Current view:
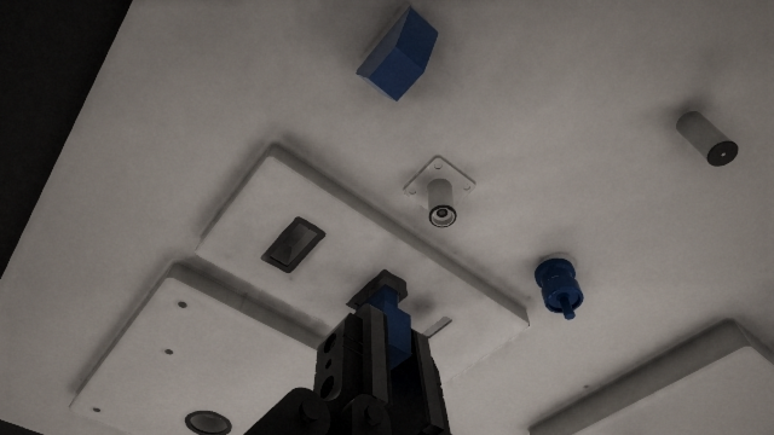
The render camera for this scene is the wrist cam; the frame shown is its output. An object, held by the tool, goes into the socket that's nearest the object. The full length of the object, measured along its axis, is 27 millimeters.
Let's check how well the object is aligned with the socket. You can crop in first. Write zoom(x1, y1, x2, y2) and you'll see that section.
zoom(310, 220, 440, 350)
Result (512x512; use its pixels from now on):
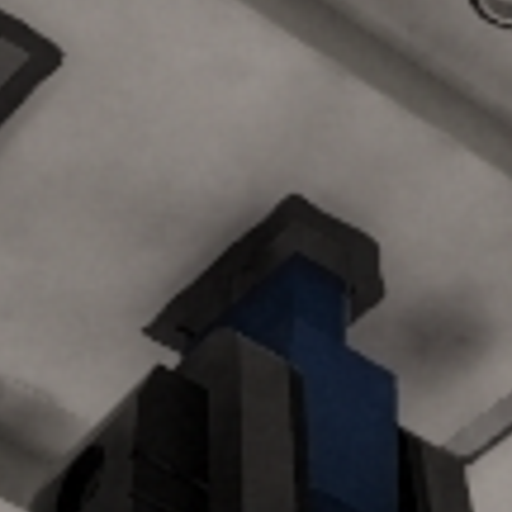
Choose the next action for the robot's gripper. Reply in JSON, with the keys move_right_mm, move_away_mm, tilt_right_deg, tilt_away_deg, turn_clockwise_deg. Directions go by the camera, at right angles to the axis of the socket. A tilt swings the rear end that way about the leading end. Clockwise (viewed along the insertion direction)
{"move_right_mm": 0.2, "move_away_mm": 0.2, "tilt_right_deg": 0, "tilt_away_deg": -2, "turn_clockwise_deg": 0}
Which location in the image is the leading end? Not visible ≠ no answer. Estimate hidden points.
[271, 318]
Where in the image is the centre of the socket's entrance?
[274, 301]
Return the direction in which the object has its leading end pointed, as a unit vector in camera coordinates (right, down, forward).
[0.02, -0.62, 0.79]
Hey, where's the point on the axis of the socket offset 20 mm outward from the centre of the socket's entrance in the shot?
[267, 471]
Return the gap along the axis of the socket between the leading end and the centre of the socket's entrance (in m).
0.0023
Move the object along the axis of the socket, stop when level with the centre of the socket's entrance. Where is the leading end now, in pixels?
[272, 299]
